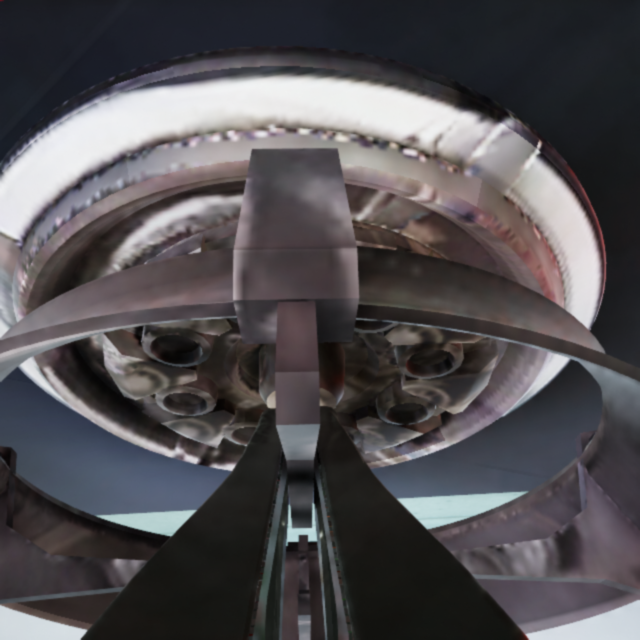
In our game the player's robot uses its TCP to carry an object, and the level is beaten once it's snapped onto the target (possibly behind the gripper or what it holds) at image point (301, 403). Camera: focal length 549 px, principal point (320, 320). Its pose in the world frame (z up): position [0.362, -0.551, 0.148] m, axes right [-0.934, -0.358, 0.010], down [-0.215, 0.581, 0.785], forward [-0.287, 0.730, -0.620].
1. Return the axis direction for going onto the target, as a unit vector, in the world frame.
[0.00, 0.00, -1.00]
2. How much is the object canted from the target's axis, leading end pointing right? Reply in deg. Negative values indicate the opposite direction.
-2
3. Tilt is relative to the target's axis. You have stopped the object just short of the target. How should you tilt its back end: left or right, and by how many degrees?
Left, 2°
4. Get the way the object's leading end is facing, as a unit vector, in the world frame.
[0.02, 0.02, -1.00]
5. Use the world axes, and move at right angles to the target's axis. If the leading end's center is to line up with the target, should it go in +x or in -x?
+x
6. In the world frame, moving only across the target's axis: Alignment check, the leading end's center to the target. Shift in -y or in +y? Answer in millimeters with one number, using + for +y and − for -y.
-3.7
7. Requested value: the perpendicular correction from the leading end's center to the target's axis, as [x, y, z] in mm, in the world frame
[1.2, -3.7, 0.0]
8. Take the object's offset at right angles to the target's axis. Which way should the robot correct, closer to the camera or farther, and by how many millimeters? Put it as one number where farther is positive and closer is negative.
-3.8 mm
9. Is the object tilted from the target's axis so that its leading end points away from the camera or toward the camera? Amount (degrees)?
Away, 1°
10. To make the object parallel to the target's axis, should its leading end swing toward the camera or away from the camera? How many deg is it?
Toward, 1°
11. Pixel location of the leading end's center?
(301, 437)
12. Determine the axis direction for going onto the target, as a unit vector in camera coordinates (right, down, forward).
[-0.01, -0.78, 0.62]
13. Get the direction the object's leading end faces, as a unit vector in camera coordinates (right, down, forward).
[-0.04, -0.78, 0.63]
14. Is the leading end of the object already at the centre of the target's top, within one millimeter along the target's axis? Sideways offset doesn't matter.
No
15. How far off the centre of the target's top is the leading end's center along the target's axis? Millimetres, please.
12.1 mm
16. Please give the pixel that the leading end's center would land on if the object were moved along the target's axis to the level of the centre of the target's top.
(301, 408)
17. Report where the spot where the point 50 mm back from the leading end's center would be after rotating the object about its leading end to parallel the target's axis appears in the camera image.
(299, 587)
